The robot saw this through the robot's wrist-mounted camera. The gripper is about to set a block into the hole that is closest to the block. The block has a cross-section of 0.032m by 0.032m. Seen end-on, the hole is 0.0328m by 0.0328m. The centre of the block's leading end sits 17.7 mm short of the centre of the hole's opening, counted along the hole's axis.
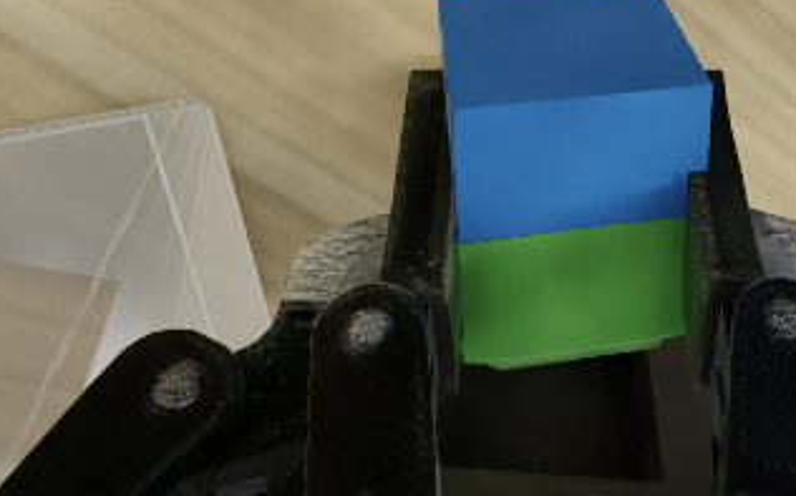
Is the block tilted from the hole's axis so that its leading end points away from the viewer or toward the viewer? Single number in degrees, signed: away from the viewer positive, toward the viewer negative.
2

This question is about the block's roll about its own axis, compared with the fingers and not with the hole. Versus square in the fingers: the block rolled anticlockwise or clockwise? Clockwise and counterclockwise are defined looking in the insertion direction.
anticlockwise

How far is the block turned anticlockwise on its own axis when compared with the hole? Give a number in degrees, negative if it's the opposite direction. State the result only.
8

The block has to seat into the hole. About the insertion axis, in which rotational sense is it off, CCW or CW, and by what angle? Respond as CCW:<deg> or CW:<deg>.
CCW:8

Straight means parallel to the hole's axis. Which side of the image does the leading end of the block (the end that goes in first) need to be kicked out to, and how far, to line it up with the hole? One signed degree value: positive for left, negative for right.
8°

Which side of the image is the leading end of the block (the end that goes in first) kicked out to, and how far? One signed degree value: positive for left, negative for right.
-8°

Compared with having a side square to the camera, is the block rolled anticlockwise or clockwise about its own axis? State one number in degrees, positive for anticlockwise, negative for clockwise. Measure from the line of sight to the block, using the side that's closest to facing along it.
9
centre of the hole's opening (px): [548, 380]
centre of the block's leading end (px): [564, 292]
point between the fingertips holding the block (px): [571, 114]
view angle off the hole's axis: 45°
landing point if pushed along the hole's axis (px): [548, 383]
